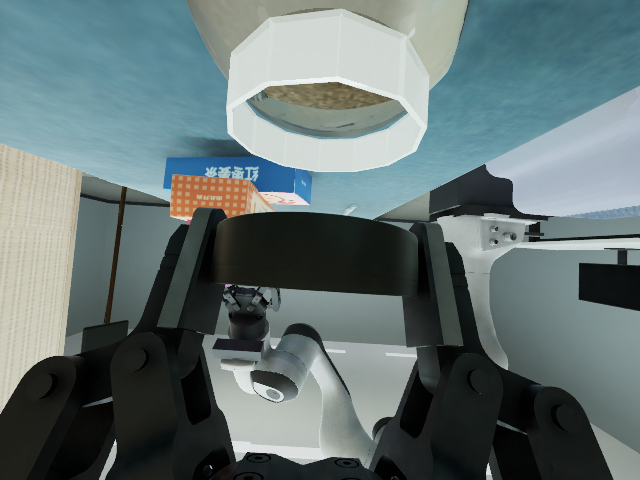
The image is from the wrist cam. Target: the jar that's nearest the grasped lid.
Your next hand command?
Swing the grasped lid's rear end 8° farther from the camera, pivoting on its leading end. Move the grasped lid 10.5 mm closer to the camera. Then guide it straight on.

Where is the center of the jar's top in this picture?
[324, 142]

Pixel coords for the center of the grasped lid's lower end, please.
[317, 239]

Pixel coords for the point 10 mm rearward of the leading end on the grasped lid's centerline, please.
[315, 268]

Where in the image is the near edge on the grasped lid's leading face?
[319, 211]

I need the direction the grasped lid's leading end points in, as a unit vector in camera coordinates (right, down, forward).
[0.07, -0.98, 0.19]

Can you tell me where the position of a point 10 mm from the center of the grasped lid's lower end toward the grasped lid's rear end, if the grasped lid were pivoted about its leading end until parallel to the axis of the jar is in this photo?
[315, 268]

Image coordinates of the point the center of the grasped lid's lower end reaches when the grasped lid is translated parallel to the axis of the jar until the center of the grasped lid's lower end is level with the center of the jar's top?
[322, 155]
